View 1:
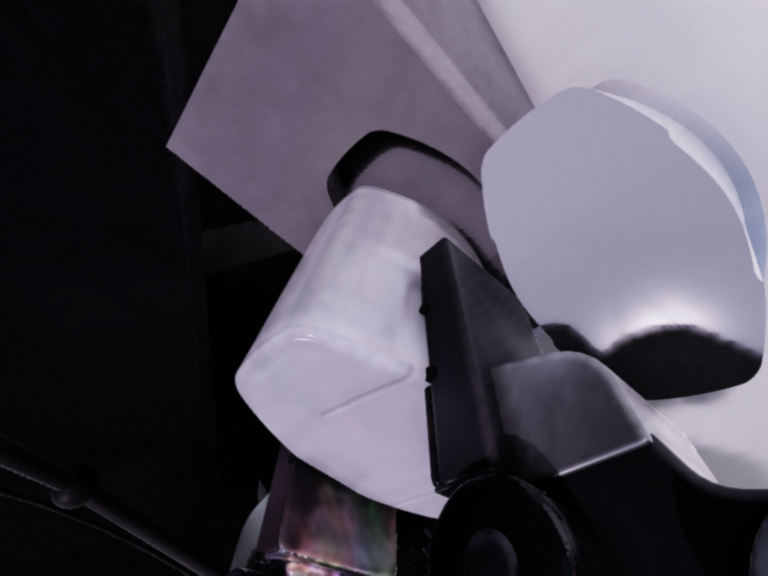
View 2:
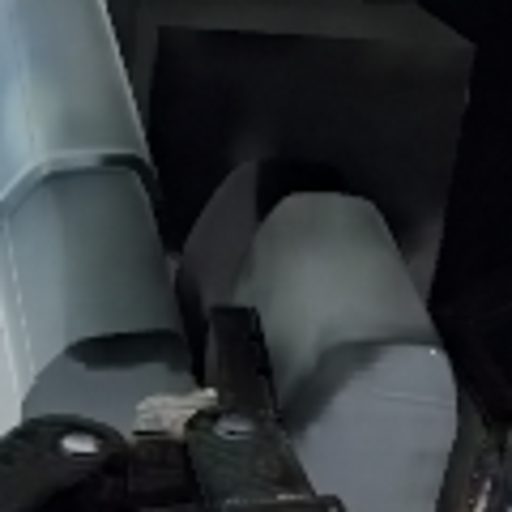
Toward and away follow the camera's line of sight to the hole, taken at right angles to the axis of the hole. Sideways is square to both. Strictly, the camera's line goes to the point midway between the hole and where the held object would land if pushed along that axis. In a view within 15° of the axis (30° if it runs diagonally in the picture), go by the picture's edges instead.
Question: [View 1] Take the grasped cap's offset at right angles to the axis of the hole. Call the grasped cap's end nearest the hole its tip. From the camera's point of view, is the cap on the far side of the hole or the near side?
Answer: The far side
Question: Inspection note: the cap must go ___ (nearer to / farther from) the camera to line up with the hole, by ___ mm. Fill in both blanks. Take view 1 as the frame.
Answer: Nearer to, 4.7 mm
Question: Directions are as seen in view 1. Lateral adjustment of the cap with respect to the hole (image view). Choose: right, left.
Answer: Right
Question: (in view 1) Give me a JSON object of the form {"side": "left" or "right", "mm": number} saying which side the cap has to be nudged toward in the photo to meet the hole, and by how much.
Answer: {"side": "right", "mm": 0.8}
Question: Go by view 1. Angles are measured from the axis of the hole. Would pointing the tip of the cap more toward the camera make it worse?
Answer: No
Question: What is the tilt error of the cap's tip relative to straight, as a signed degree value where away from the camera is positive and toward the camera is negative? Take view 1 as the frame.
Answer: +3.8°
